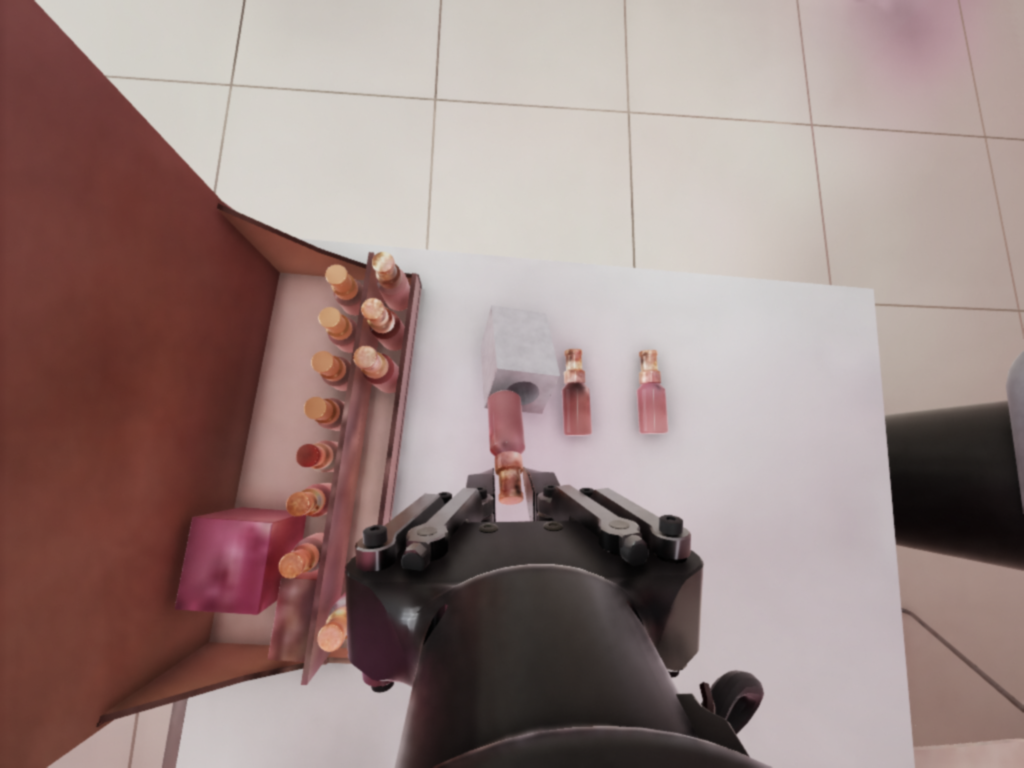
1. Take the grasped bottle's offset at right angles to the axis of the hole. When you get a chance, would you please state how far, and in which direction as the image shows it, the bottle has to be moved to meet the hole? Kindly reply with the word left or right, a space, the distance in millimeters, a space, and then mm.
right 10.6 mm
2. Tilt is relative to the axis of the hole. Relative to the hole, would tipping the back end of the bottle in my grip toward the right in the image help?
Yes
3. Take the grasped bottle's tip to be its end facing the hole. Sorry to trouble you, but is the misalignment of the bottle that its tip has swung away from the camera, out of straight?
No
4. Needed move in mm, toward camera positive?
-3.0 mm
